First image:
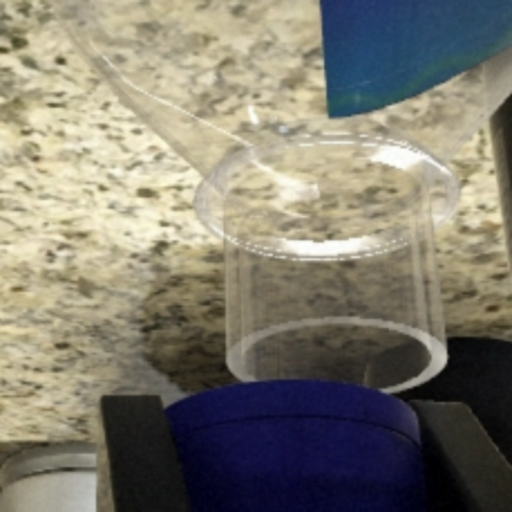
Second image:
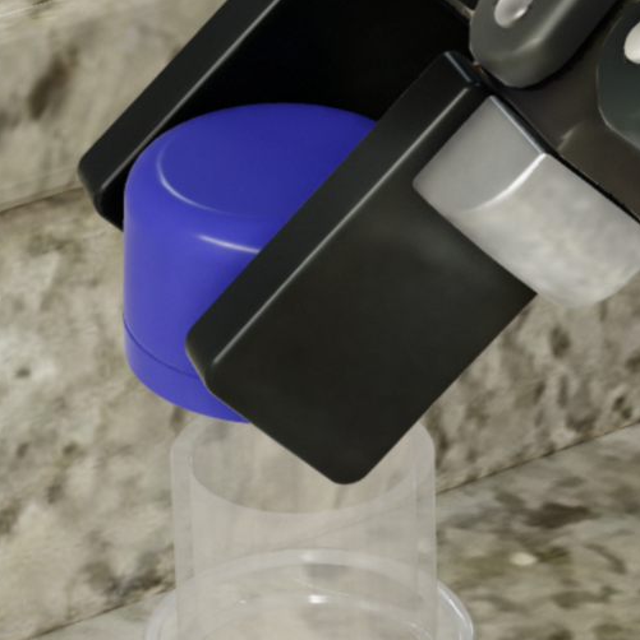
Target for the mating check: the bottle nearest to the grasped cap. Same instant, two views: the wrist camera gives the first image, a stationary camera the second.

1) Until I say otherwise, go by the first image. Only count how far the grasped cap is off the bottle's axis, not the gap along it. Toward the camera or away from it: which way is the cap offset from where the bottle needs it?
Toward
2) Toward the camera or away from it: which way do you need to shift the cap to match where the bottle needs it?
Away
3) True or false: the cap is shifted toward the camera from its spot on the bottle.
True
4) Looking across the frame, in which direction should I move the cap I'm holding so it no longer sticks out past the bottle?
To the right.
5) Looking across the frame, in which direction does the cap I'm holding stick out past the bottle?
To the left.
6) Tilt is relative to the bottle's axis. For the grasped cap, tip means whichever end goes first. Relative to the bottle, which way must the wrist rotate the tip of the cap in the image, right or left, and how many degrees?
Right, 2 degrees
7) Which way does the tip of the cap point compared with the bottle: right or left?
Left
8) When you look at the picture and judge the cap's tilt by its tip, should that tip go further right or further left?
The tip should go further right.
